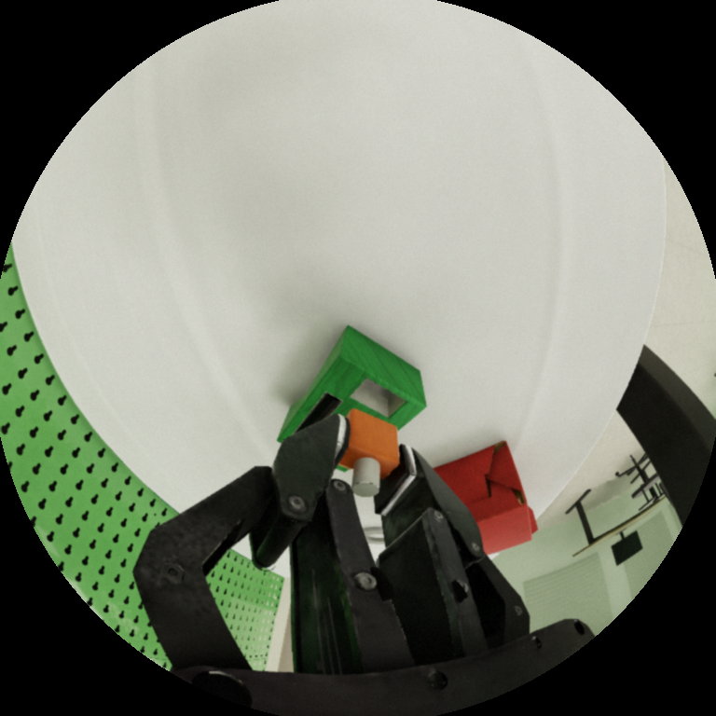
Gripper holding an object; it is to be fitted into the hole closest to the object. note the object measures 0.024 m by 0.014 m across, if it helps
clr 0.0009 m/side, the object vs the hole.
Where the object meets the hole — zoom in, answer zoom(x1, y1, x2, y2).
zoom(250, 280, 480, 510)
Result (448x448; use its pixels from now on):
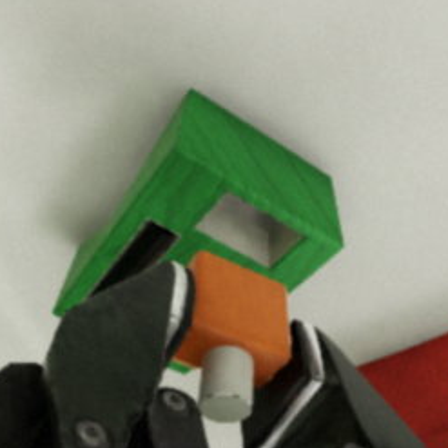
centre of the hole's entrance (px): (249,233)
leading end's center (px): (232,283)
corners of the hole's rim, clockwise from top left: (227,191), (306,237), (269,270), (193,229)
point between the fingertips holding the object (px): (213,338)
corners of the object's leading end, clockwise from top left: (200,245), (288,283), (260,316), (176,282)
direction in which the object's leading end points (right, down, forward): [0.07, -0.44, 0.90]
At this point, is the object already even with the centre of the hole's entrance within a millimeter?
no
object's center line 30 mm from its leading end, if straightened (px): (224,393)
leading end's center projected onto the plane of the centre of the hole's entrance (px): (236,222)
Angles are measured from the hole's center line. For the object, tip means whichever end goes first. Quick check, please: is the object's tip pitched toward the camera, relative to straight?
No
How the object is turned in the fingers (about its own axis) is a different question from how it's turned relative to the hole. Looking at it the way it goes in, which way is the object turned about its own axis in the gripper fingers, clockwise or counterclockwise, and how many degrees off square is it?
3° counterclockwise
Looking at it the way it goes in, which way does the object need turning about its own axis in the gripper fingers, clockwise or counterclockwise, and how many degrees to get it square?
3° clockwise
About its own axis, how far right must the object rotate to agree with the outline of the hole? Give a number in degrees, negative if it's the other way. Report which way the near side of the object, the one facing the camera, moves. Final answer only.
7
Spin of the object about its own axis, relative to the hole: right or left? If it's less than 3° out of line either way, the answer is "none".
left
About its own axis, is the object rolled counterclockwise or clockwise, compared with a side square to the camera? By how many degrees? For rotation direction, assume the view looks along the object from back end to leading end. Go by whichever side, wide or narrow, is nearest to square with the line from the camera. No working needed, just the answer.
clockwise, 26°
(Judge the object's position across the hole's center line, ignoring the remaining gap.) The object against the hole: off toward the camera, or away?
toward the camera
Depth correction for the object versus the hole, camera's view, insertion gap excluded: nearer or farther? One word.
farther
